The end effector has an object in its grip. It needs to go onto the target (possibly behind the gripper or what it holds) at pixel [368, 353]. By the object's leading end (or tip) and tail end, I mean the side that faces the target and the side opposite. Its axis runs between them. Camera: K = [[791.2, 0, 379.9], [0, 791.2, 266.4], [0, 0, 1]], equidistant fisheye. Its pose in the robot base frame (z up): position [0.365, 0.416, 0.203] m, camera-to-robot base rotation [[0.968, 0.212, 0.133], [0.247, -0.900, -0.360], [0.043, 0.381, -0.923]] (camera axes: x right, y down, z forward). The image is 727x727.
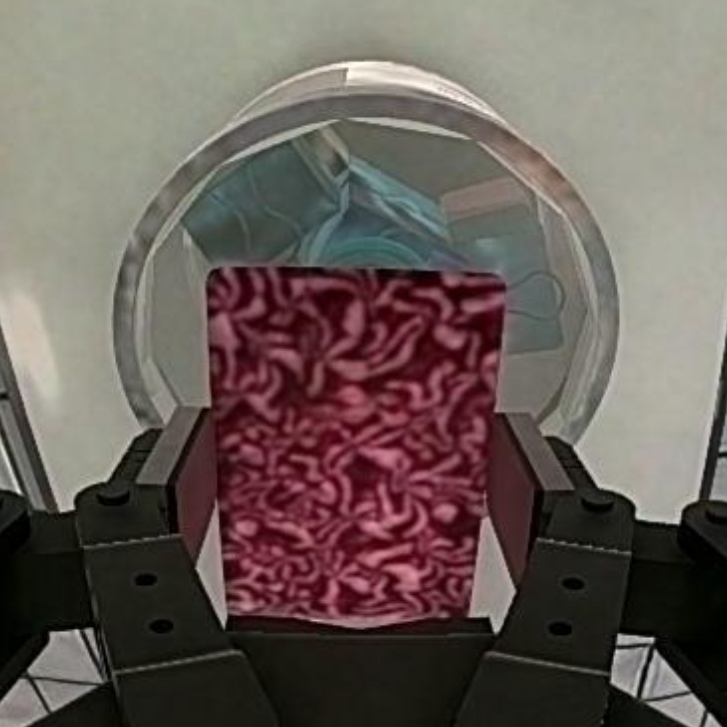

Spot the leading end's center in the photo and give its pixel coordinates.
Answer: (348, 466)

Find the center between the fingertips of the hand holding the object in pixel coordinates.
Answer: (352, 461)

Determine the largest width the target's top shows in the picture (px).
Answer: 506 px

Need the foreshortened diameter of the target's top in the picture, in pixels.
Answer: 452 px

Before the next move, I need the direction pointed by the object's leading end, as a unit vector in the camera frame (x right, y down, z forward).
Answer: [-0.04, -0.30, 0.95]

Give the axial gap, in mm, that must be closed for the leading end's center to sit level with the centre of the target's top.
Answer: 4.4 mm

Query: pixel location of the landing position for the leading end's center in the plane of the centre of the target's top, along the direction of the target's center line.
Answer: (348, 454)

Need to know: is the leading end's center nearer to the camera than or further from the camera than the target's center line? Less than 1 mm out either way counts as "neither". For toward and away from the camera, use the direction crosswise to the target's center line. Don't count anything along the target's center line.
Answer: Further

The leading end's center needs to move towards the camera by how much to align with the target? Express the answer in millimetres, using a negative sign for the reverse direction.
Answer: +24.2

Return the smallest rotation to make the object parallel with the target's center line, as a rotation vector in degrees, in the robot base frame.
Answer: [5, 1, 0]

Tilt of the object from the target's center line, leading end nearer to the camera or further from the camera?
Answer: Further

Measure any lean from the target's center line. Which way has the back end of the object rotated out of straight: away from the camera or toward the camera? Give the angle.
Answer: Toward the camera, 5°

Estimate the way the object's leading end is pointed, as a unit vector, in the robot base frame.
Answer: [0.02, -0.08, -1.00]

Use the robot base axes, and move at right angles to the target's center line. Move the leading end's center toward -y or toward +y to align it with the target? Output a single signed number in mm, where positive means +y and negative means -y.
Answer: +24.6

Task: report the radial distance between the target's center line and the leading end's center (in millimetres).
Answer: 24.6 mm
